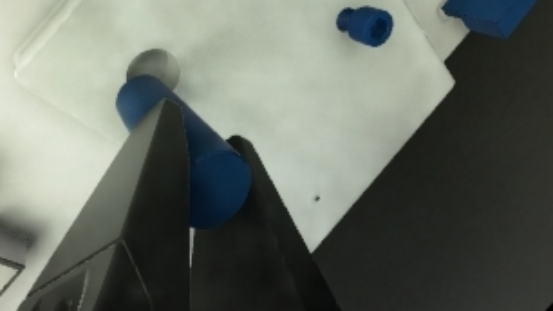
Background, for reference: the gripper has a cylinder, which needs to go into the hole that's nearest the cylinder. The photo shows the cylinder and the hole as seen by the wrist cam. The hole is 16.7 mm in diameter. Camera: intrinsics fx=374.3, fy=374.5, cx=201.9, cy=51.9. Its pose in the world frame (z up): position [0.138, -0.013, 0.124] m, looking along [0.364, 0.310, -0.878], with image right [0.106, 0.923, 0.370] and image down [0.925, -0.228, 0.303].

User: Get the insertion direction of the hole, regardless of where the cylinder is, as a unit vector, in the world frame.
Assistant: [0.00, 0.00, -1.00]
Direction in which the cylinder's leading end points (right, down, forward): [-0.41, -0.23, 0.88]
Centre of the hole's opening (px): [154, 75]

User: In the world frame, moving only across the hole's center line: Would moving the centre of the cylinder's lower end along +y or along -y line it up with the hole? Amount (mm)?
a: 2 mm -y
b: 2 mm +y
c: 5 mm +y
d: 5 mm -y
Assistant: c
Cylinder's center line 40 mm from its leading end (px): [195, 166]
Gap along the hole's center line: 3 mm

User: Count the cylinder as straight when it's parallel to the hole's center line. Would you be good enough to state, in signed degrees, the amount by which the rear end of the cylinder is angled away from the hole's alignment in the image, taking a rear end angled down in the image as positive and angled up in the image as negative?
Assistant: -4°
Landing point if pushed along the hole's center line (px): [140, 96]
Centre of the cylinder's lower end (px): [142, 99]

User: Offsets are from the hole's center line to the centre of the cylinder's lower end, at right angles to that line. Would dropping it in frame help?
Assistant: No

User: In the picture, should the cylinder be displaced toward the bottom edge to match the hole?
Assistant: No
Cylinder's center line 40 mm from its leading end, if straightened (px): [187, 180]
